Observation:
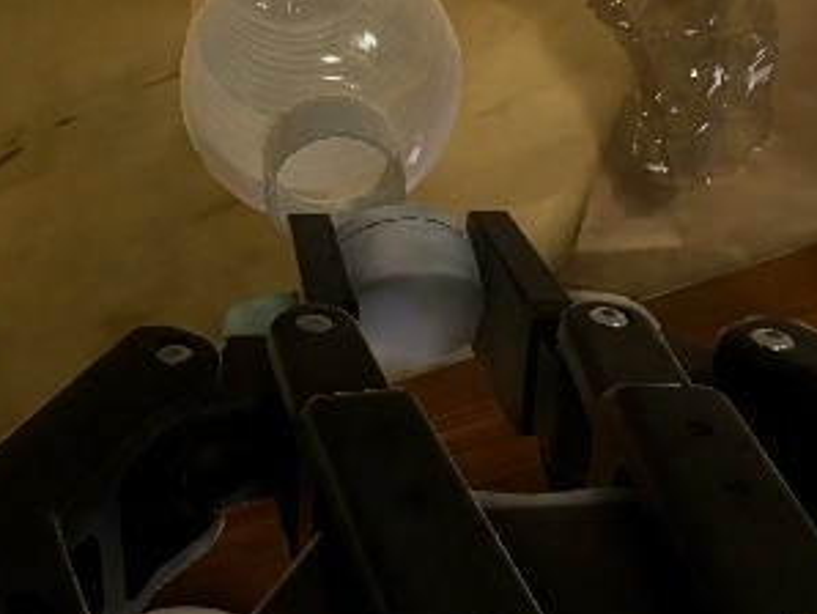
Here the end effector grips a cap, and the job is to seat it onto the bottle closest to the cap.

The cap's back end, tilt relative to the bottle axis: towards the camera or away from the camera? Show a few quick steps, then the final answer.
Leading end at [392, 257]
10 mm back along its center line: [402, 301]
If it were straight, that would be at [400, 289]
The difference has a component of 12.8 px away from the camera
At about 4.97 px/mm, that's 12.8 / 4.97 = 2.6 mm
Its back end leans asin(2.6 / 10) = 15° that way, so its leading end points towards the camera
=> Away
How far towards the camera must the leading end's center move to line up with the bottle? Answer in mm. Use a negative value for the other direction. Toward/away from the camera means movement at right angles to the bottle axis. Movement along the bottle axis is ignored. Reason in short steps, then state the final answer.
Leading end at [392, 257], bottle at [335, 194]
Gap along the axis ≈ 13.1 mm
Pushed straight on, it lands at [384, 219]
Its miss has a component of 32.9 px away from the camera
Scale that way ≈ 4.73 px/mm
Offset = 32.9 / 4.73 = 7.0 mm
=> 7.0
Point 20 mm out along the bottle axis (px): [344, 253]
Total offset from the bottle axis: 10.5 mm
